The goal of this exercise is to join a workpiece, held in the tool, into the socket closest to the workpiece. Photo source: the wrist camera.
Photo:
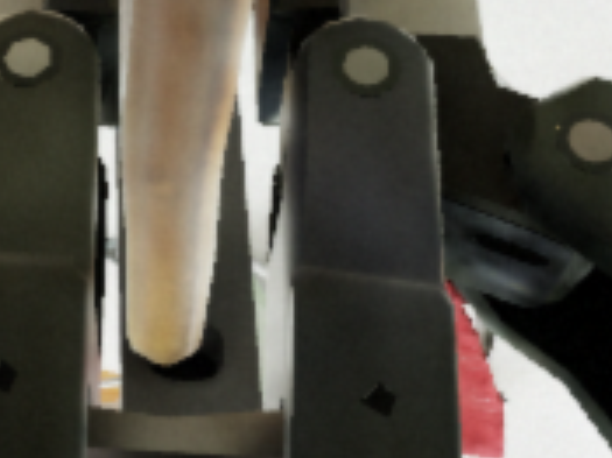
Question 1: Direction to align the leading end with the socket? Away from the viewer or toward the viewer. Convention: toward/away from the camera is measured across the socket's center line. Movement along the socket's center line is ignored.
toward
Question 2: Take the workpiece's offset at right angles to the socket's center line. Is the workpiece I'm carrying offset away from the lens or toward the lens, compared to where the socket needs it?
It's offset away from the lens.
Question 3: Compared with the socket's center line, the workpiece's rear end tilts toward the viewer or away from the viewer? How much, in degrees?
1° toward
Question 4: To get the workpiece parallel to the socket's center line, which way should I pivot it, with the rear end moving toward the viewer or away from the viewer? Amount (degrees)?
1° away
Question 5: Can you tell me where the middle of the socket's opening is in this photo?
(184, 350)
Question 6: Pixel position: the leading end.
(164, 335)
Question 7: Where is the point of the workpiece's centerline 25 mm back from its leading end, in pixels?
(167, 294)
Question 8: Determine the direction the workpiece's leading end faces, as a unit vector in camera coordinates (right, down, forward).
[0.03, 0.48, 0.87]
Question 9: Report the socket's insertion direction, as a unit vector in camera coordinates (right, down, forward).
[0.02, 0.50, 0.86]
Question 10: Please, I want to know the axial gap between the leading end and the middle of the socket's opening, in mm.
0
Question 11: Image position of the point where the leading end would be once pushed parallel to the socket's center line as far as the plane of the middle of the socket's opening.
(164, 336)
